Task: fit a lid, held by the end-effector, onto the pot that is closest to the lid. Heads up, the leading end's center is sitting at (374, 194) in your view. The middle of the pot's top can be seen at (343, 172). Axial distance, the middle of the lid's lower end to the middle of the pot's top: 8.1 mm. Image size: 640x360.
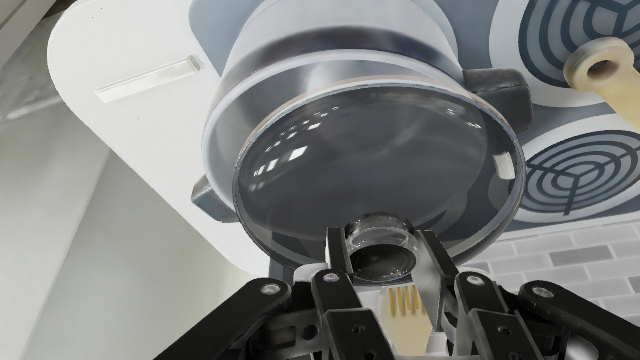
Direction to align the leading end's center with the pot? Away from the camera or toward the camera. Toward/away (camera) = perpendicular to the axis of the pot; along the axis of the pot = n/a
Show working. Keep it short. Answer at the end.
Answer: Leading end at (374, 194), pot at (343, 172)
Gap along the axis ≈ 8.1 mm
Pushed straight on, it lands at (372, 180)
Its miss has a component of 10.3 px away from the camera
Scale that way ≈ 1.38 px/mm
Offset = 10.3 / 1.38 = 7.5 mm
Answer: Toward
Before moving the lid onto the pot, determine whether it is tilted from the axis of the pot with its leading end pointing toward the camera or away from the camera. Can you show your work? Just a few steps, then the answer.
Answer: If it were straight, the lid would be seen about 54° from end-on
It's seen about 50° from end-on
Its back end leans 54 - 50 = 4° toward the camera, so its leading end points away from the camera
Answer: Away
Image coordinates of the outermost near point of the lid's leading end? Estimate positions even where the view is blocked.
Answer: (369, 75)
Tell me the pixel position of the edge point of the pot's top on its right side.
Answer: (486, 161)
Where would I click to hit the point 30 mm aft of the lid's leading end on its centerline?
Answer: (379, 252)
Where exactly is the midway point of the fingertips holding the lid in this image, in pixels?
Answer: (377, 250)
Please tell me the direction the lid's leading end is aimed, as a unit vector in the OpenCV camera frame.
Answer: [0.01, -0.73, 0.68]
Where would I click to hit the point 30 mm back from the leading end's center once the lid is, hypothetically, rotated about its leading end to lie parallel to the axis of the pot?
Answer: (380, 255)
